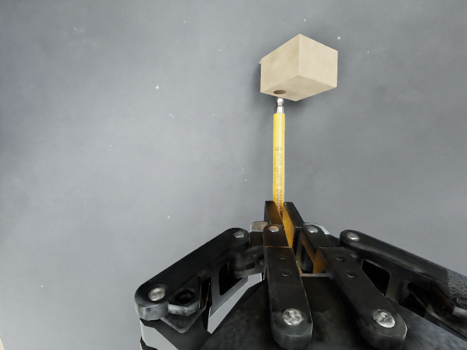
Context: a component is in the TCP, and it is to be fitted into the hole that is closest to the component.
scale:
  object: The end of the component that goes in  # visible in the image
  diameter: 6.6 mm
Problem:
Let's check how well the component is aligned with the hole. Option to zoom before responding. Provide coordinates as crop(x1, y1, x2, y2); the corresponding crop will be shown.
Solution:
crop(230, 60, 330, 160)
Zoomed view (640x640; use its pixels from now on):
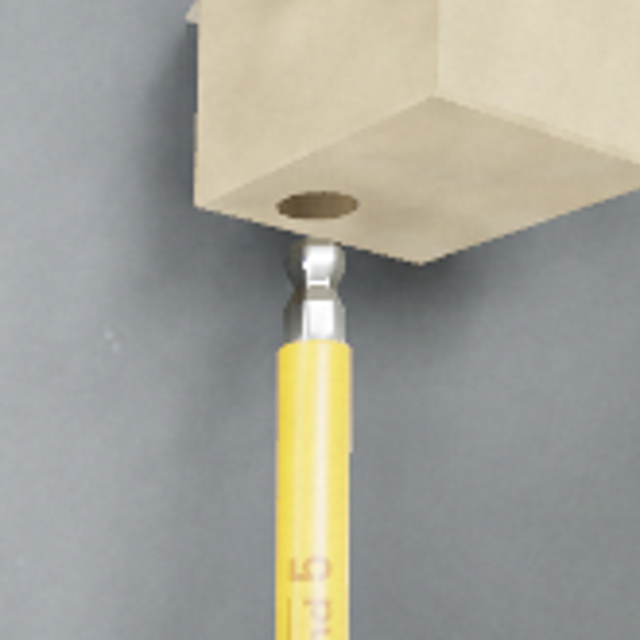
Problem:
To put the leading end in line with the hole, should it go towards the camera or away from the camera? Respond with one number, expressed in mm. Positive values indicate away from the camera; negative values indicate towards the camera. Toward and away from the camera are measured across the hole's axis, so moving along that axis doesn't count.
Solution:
5
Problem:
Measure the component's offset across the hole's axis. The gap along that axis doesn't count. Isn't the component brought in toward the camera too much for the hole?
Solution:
Yes
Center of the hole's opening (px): (317, 206)
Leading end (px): (315, 244)
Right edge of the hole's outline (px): (359, 204)
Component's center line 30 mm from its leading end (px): (312, 518)
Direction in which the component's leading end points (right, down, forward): [0.01, -1.00, 0.02]
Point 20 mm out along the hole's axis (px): (312, 384)
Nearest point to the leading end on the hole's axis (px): (316, 257)
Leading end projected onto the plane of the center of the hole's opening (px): (316, 191)
